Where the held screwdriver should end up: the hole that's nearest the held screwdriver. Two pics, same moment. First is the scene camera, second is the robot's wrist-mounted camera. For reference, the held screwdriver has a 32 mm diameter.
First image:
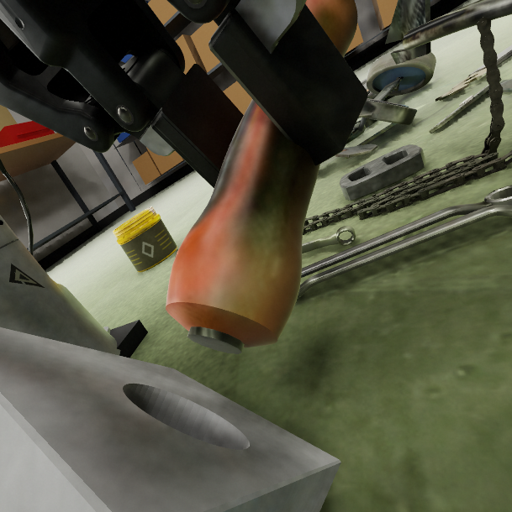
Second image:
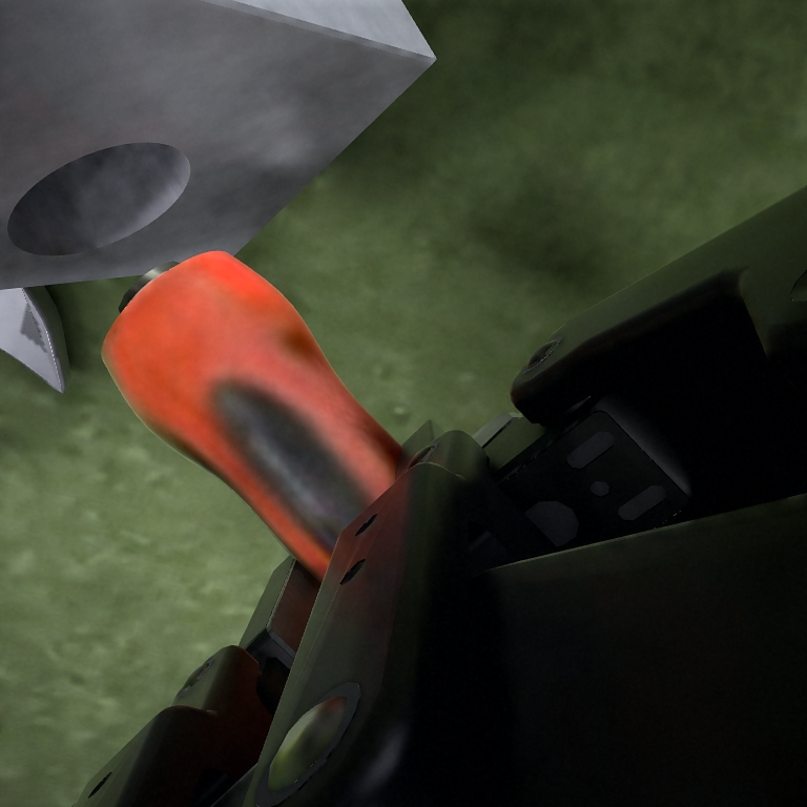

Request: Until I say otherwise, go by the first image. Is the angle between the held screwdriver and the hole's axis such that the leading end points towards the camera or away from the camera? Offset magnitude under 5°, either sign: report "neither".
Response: towards
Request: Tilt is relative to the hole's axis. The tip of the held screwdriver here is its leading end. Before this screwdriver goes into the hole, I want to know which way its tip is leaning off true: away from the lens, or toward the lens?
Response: Toward the lens
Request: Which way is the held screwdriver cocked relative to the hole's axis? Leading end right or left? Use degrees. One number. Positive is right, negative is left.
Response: +6
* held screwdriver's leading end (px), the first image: (213, 344)
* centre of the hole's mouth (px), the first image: (185, 412)
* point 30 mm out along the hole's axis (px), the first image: (234, 300)
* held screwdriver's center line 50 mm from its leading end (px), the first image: (266, 174)
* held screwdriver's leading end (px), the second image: (151, 290)
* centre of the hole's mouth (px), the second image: (103, 202)
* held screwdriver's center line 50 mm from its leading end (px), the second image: (346, 501)
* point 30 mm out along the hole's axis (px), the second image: (184, 348)
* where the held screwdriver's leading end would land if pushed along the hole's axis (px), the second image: (103, 202)
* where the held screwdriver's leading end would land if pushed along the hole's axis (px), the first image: (184, 412)
